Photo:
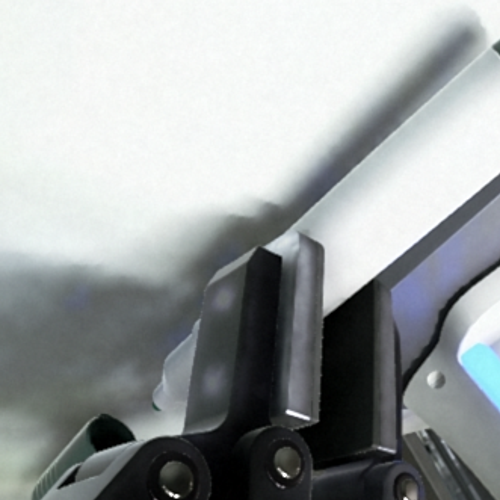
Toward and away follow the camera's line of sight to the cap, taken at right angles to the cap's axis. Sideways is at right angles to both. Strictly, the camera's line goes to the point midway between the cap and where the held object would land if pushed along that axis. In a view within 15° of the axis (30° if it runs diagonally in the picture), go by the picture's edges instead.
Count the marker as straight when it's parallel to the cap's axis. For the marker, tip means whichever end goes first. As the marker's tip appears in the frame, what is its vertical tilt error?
Tip tilted up
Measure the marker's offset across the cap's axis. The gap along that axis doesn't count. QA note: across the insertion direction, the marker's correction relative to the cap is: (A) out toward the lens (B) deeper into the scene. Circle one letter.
A
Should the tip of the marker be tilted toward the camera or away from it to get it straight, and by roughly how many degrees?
Toward the camera, 5.9°
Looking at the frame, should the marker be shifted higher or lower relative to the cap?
Higher
